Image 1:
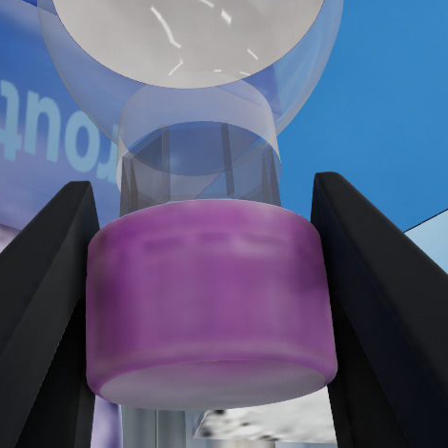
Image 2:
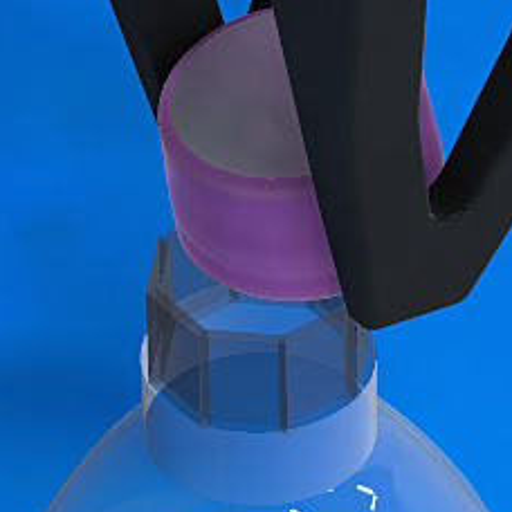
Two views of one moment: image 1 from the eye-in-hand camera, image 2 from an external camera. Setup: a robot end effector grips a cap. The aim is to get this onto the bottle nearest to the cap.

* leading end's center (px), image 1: [203, 250]
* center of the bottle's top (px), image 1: [202, 241]
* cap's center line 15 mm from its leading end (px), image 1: [211, 370]
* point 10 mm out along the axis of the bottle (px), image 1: [206, 305]
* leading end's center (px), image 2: [312, 202]
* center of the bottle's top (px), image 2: [256, 272]
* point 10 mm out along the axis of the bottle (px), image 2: [255, 201]
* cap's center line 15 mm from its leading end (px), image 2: [292, 105]
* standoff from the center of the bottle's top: 6.2 mm
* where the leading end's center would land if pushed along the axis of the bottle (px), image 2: [312, 246]
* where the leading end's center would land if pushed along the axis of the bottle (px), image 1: [201, 211]
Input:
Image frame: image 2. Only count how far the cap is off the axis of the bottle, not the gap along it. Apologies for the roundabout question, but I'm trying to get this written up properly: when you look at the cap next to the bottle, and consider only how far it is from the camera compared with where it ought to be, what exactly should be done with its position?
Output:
Move it closer to the camera
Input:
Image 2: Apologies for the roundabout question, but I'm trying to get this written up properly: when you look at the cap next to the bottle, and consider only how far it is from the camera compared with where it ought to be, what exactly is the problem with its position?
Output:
It's too far from the camera
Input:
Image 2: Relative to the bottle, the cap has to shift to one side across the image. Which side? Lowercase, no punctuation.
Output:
left
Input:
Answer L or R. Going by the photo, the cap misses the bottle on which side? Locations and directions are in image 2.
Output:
R
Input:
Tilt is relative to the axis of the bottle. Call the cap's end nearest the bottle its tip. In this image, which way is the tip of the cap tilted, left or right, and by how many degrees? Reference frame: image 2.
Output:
Right, 7.6 degrees
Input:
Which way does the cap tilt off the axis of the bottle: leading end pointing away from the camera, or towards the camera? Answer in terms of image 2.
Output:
away
